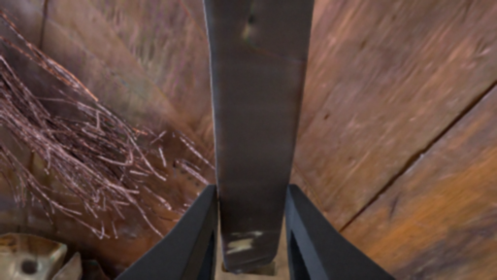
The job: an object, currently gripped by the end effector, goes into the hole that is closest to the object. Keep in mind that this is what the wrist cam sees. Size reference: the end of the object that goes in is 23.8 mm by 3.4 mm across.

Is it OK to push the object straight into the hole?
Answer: Not yet. Swing the object's tail end 6 deg away from the camera, pivoting on its leading end. Twist it 21 deg clockwise, as seen from its tail end. Shift the object 12.9 mm away from the camera. Then slide it straight in.
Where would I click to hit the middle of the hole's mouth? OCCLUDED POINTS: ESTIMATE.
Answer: (249, 266)
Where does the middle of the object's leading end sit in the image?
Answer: (249, 268)
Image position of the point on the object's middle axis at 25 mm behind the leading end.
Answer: (250, 237)
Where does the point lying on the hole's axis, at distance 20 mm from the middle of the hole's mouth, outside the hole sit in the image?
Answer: (250, 241)
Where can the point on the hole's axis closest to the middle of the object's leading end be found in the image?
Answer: (250, 243)
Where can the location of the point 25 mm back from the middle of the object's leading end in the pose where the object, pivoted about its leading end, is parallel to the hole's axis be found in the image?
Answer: (251, 231)
